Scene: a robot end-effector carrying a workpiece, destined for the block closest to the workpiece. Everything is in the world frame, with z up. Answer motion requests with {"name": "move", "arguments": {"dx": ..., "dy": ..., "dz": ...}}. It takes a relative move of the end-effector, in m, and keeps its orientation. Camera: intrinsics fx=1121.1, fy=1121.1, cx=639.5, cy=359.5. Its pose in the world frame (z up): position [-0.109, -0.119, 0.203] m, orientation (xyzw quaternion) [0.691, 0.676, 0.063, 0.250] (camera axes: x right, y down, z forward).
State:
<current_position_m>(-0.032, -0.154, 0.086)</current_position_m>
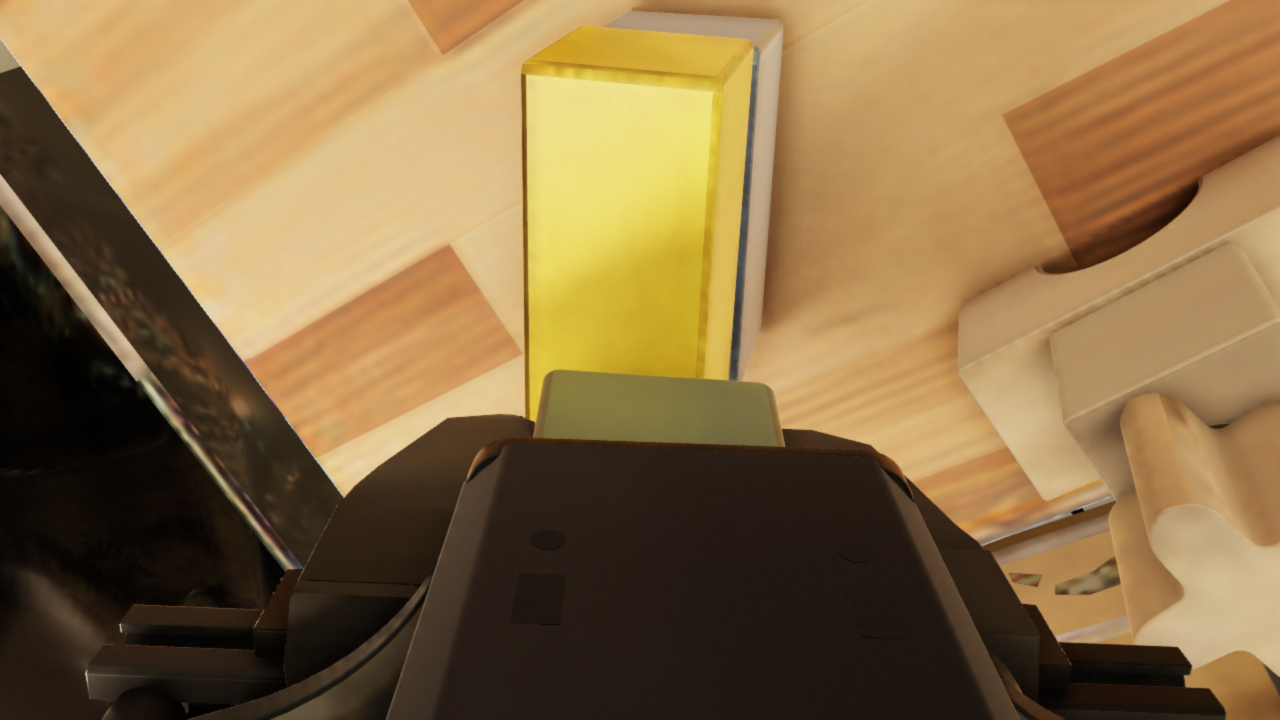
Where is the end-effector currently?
(-0.032, -0.154, 0.086)
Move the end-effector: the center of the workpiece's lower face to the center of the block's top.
{"name": "move", "arguments": {"dx": -0.019, "dy": -0.010, "dz": -0.021}}
